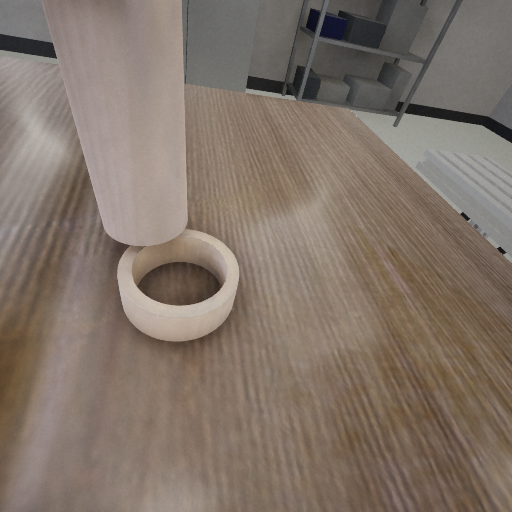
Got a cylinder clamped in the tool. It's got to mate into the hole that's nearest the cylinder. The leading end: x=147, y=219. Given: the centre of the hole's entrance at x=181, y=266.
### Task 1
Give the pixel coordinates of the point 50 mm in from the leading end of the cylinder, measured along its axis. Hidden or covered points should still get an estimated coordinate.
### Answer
x=125, y=70
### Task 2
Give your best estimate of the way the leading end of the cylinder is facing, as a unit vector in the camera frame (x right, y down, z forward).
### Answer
[-0.14, 0.71, 0.69]
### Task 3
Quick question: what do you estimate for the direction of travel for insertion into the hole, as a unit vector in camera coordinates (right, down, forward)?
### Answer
[-0.20, 0.70, 0.69]
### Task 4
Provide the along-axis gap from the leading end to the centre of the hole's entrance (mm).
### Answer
3 mm
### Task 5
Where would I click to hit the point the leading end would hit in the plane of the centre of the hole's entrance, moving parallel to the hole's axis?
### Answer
x=147, y=225
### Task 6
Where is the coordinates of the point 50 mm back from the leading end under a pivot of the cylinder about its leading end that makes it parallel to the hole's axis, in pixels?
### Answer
x=136, y=73
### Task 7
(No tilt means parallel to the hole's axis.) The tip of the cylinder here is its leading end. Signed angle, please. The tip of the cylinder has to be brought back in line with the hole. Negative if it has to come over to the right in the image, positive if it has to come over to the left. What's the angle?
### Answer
3°
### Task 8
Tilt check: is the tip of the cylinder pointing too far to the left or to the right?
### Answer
right
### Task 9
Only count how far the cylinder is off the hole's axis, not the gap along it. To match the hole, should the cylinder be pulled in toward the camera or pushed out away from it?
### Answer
Pulled in
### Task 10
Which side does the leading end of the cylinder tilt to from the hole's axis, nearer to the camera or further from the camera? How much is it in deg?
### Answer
Nearer, 1 deg
